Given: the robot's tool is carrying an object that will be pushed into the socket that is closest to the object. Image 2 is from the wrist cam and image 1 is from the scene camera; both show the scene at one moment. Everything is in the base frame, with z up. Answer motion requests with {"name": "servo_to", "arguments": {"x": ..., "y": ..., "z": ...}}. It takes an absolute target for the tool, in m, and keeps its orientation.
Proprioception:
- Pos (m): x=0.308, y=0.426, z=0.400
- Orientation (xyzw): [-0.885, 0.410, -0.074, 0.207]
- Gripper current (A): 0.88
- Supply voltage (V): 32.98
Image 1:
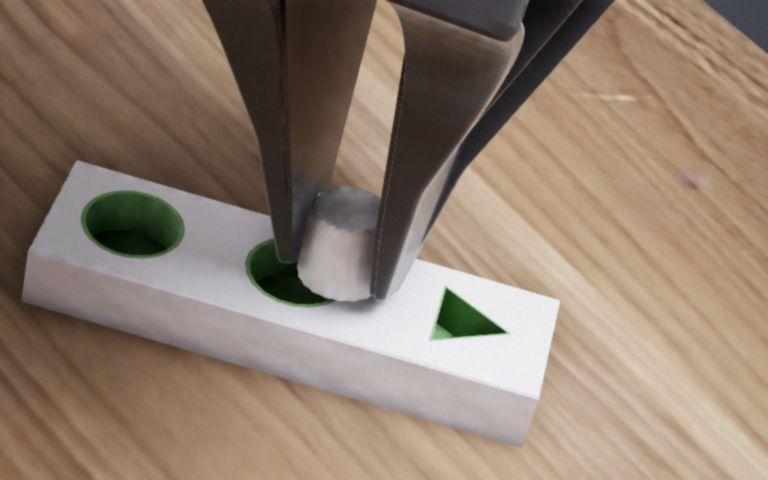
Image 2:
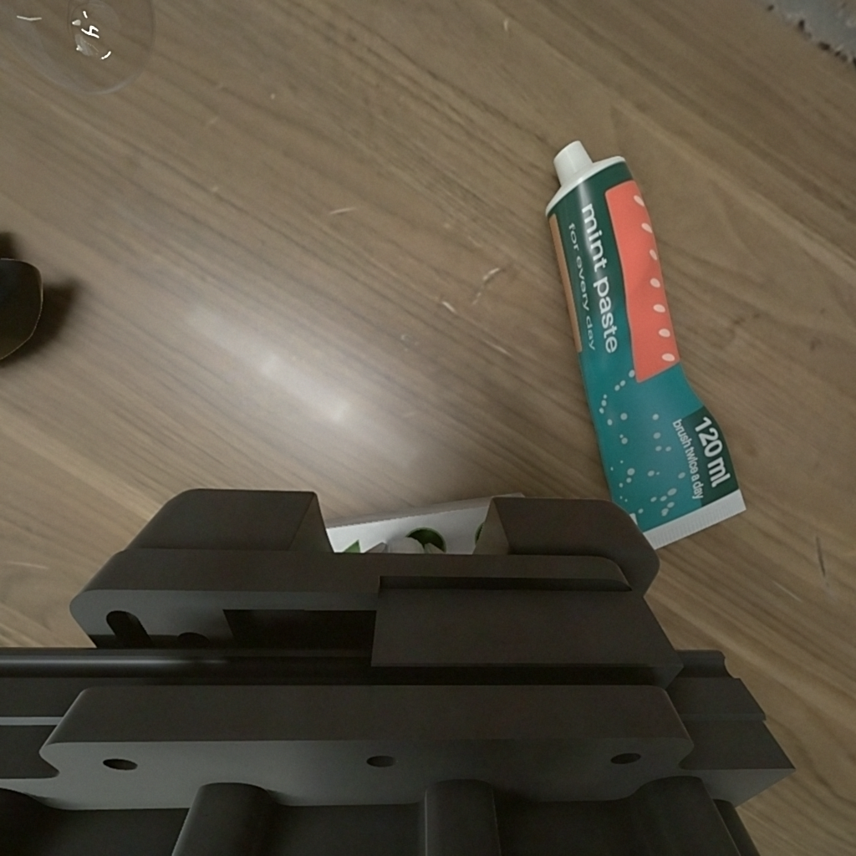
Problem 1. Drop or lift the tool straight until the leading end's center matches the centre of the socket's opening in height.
{"name": "servo_to", "arguments": {"x": 0.308, "y": 0.426, "z": 0.398}}
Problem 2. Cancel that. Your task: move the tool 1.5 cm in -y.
{"name": "servo_to", "arguments": {"x": 0.308, "y": 0.411, "z": 0.400}}
